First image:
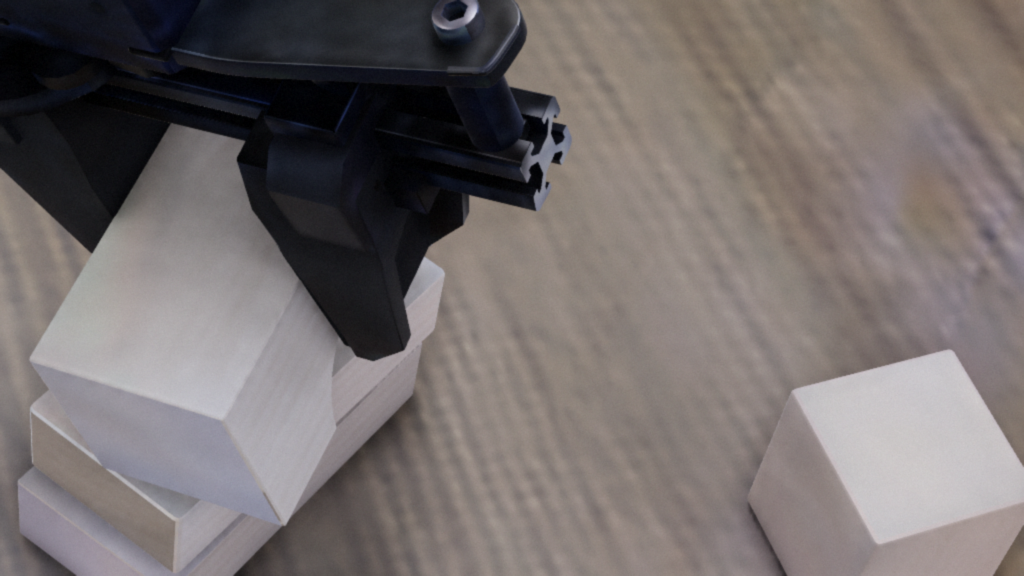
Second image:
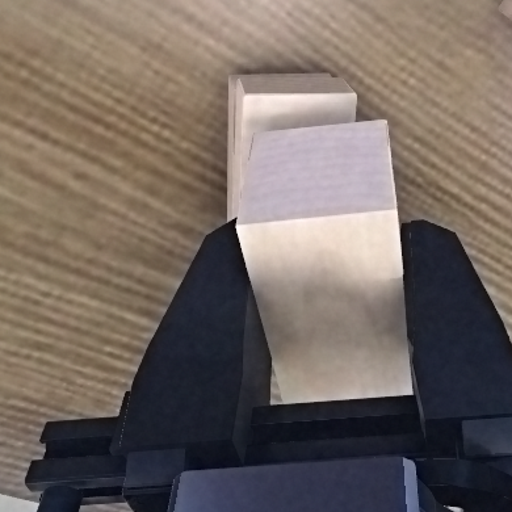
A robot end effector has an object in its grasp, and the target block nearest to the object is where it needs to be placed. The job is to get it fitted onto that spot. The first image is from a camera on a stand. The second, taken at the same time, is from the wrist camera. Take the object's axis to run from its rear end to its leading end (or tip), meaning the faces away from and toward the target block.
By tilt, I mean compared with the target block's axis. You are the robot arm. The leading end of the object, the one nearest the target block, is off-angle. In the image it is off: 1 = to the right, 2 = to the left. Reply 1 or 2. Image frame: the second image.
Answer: 1
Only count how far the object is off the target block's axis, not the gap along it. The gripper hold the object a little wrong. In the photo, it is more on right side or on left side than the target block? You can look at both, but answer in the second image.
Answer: Right side
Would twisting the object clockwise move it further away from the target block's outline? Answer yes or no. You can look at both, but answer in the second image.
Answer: No
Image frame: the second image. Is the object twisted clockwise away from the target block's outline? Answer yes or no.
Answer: No
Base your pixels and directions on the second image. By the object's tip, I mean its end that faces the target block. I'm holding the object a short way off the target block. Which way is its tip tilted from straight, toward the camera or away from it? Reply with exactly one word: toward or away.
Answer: toward
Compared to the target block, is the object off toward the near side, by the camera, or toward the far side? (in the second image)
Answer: Toward the far side, 3.1 mm.
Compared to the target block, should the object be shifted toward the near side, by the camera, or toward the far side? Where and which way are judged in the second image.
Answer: Toward the near side, 3.1 mm.
